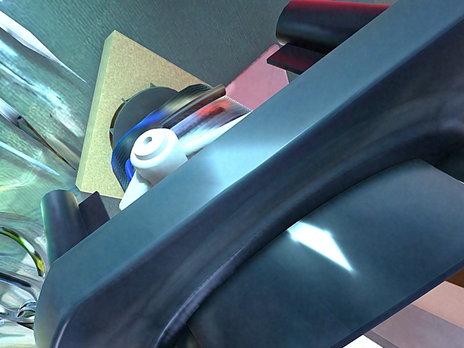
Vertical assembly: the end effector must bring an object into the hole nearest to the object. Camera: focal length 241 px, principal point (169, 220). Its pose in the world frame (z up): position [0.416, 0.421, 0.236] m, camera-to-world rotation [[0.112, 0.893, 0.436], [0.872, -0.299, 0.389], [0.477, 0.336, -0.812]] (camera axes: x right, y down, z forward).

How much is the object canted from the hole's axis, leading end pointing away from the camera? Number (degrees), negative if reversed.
-2

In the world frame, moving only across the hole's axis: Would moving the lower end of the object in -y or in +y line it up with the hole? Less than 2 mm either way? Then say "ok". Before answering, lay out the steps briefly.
Move down in the image ≈ 6.1 mm, along [0.97, -0.23, 0.00]
Move away from the camera ≈ 7.8 mm, along [0.23, 0.97, 0.00]
y: 6.1 × -0.23 + 7.8 × 0.97 = 6.2 mm
Answer: +y

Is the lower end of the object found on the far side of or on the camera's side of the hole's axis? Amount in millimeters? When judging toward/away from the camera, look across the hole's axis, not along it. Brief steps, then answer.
Leading end at (151, 129), hole at (146, 137)
Gap along the axis ≈ 25.8 mm
Pushed straight in, it lands at (138, 128)
Its miss has a component of 8.3 px towards the camera
Scale that way ≈ 1.06 px/mm
Offset = 8.3 / 1.06 = 7.8 mm
Answer: Camera's side, 7.8 mm

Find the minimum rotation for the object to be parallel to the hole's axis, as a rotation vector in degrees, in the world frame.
[-4, -21, 0]

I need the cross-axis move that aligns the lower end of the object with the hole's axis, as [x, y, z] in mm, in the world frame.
[7.7, 6.2, 0.0]

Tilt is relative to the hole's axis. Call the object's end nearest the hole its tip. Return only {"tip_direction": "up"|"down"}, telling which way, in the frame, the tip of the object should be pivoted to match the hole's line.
{"tip_direction": "down"}

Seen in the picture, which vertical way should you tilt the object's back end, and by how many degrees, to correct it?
Up, 21°

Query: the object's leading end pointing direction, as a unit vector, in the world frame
[-0.36, 0.06, -0.93]

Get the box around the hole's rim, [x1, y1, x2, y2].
[109, 94, 179, 174]

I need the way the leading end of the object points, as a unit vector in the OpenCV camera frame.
[-0.43, -0.65, 0.62]

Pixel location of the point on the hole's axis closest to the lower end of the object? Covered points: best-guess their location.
(159, 138)
